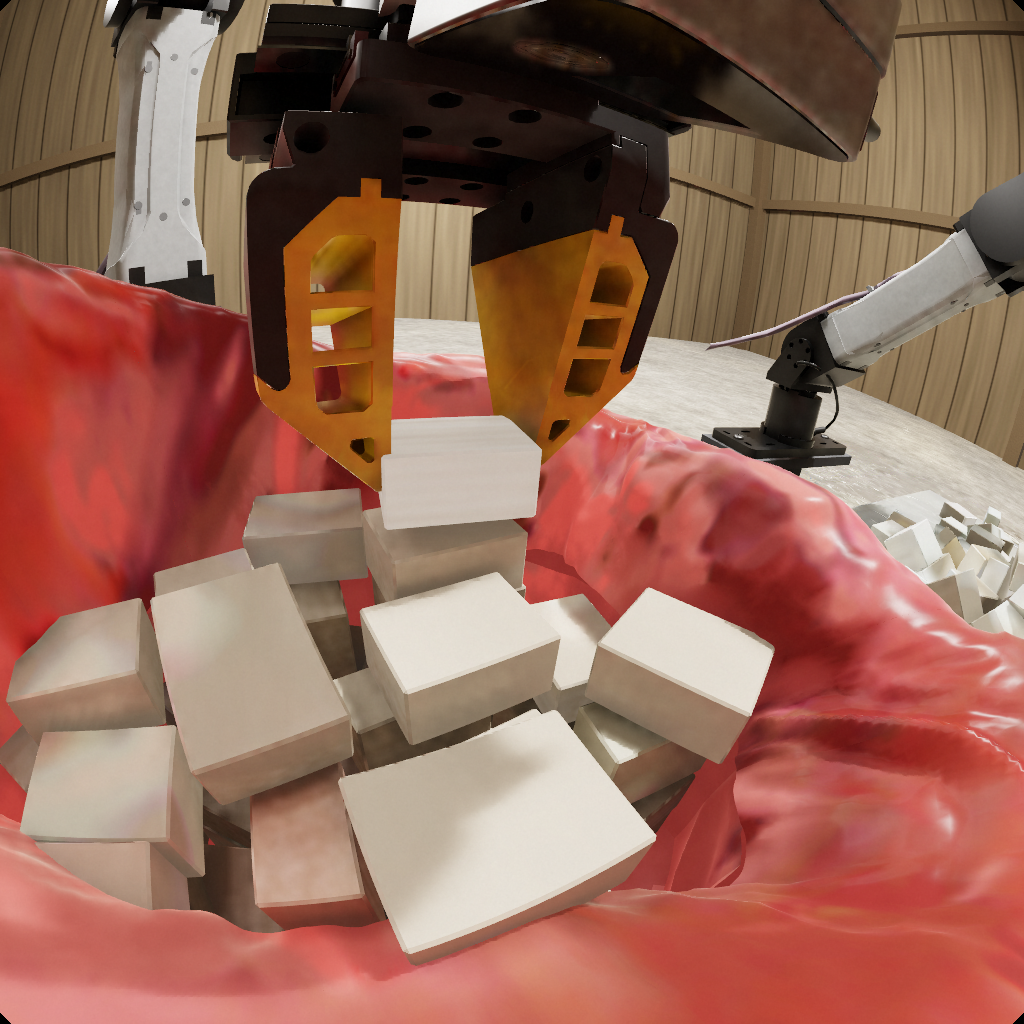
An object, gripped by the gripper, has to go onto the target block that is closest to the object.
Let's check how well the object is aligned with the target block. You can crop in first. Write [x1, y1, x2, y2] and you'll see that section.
[280, 330, 590, 640]
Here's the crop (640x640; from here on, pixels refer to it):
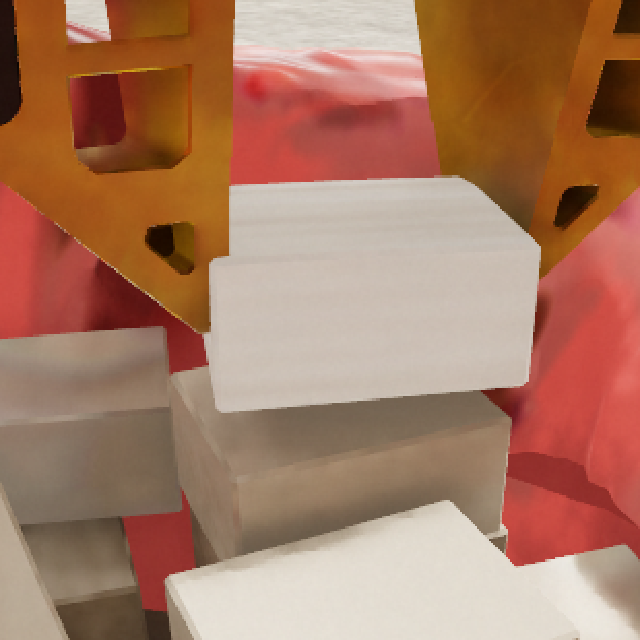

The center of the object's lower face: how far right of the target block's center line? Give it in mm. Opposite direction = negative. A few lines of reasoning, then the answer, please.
Lower end at (353, 349), target block at (335, 393)
Gap along the axis ≈ 5.9 mm
Pushed straight on, it lands at (352, 392)
Its miss has a component of 17.2 px right
Scale that way ≈ 8.07 px/mm
Offset = 17.2 / 8.07 = 2.1 mm
Answer: 2.1

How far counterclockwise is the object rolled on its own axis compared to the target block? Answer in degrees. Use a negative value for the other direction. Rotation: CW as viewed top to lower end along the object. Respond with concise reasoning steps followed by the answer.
Across its lower end, its midline runs from (207, 360) to (492, 338)
Matched to the target block, that would run from (213, 374) to (479, 326)
So it's rolled about 12° clockwise
Answer: -12

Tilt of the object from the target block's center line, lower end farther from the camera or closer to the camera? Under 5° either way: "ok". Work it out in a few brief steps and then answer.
If it were straight, the object would be seen about 64° from end-on
It's seen about 64° from end-on
Its top leans 64 - 64 = 0°
Answer: ok

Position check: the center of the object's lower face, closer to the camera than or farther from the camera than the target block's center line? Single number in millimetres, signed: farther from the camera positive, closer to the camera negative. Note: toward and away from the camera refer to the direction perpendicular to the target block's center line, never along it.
0.5

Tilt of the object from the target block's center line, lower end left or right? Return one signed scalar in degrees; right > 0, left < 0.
0

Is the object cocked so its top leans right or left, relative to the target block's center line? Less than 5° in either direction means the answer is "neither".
neither

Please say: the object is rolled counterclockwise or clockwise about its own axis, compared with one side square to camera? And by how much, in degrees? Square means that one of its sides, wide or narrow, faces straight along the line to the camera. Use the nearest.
counterclockwise, 12°

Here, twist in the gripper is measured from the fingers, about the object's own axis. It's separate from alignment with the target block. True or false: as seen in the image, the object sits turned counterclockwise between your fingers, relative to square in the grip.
False
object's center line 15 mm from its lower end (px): (355, 231)
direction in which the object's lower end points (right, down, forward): [-0.07, 0.89, 0.45]
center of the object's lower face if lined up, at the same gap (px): (335, 350)
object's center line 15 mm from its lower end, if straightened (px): (356, 232)
